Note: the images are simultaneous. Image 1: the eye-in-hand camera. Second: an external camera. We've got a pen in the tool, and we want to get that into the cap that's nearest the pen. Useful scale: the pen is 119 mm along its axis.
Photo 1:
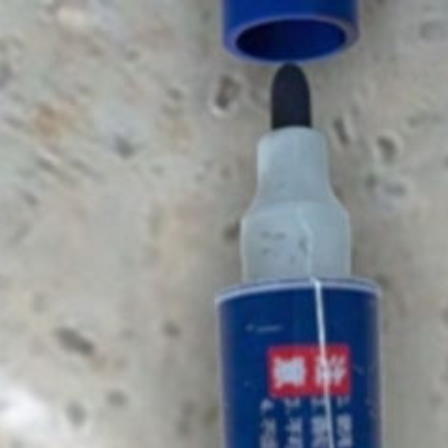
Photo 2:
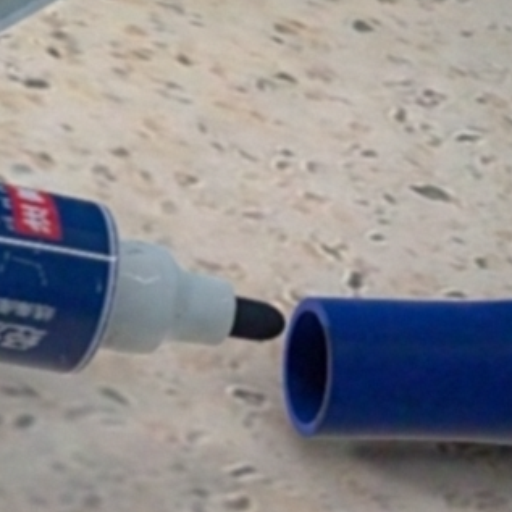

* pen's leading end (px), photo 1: (289, 63)
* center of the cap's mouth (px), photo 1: (290, 41)
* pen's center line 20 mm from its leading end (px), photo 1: (296, 259)
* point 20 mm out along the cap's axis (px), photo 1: (296, 234)
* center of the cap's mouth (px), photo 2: (306, 367)
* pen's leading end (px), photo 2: (284, 325)
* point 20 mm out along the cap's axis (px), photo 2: (132, 363)
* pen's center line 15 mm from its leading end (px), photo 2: (159, 303)
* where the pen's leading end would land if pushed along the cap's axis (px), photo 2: (315, 326)
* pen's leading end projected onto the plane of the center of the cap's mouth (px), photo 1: (287, 24)

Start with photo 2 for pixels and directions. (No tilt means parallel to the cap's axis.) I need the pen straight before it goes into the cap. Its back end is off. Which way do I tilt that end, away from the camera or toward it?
Away from the camera.

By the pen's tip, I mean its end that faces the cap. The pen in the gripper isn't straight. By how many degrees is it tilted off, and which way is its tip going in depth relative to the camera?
6°, tip away from the camera

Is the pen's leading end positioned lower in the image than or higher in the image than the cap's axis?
higher

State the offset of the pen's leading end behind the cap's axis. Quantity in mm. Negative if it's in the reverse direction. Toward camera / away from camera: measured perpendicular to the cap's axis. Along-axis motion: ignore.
-2.5

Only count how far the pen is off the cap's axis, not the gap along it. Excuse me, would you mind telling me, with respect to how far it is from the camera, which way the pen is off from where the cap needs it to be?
Too near the camera
